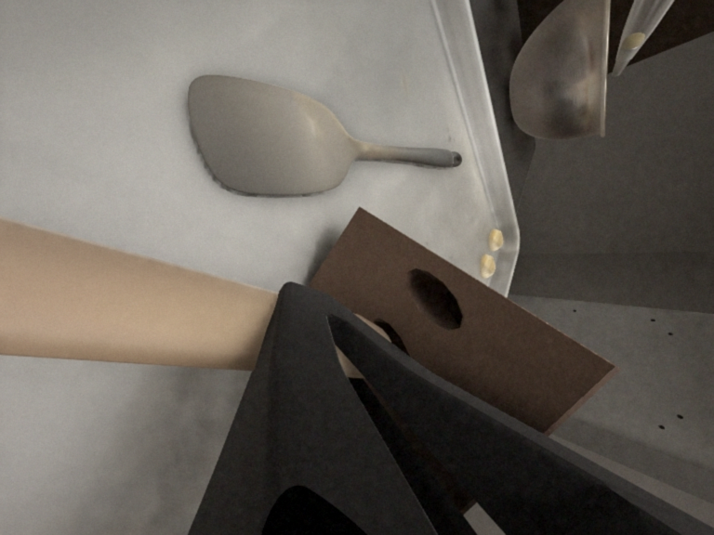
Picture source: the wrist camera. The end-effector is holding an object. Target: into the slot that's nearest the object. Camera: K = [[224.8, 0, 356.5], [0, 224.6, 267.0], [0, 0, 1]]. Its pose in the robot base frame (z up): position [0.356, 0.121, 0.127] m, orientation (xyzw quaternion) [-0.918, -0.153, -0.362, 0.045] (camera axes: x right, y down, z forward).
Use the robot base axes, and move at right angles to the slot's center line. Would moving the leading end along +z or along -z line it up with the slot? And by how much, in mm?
1.8 mm -z

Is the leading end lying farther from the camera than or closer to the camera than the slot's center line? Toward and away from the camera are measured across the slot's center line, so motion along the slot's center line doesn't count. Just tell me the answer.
Closer

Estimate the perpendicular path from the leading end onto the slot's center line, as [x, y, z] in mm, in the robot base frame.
[0.0, -0.8, -1.8]

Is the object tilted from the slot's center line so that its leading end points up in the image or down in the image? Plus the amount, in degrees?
2° down

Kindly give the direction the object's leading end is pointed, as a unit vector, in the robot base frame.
[1.00, -0.03, 0.01]

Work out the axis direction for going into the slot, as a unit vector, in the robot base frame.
[1.00, 0.00, 0.00]
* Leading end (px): (382, 346)
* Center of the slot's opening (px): (389, 348)
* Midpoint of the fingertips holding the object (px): (300, 305)
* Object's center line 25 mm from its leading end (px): (322, 335)
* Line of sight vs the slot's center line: 36°
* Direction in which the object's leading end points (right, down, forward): [0.69, 0.34, 0.64]
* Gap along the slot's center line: 6.6 mm
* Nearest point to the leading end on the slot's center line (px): (377, 347)
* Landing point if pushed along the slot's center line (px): (393, 348)
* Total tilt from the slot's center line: 2°
